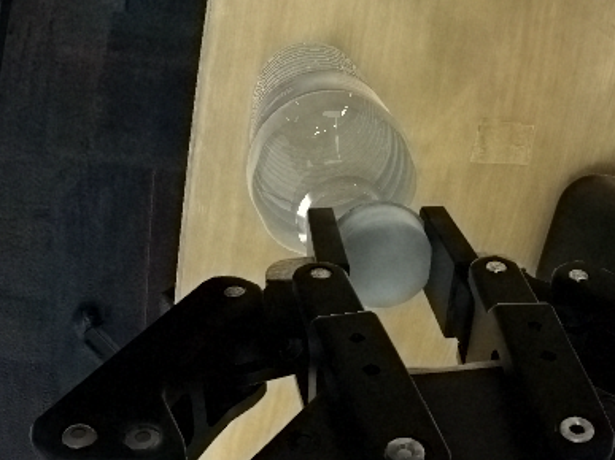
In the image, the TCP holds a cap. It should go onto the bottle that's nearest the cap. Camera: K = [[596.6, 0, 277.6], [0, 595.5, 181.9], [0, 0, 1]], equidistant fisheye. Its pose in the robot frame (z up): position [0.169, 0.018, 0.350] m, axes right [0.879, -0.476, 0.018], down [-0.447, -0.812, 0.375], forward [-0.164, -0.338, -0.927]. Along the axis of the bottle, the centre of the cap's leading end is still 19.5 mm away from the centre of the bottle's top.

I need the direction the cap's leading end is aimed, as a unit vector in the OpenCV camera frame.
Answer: [-0.02, -0.37, 0.93]
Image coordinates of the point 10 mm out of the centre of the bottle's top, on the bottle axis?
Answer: (349, 241)
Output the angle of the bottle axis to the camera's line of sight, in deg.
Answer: 27°
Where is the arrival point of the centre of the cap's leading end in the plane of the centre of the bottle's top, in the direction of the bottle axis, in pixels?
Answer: (367, 217)
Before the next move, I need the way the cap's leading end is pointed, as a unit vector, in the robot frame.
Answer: [0.00, 0.00, -1.00]
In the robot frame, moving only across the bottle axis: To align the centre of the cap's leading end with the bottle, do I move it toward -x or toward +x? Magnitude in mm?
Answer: -x, 7.4 mm
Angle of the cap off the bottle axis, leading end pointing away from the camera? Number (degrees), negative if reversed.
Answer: 0
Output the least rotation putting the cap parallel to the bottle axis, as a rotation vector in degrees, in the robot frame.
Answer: [0, 0, 0]
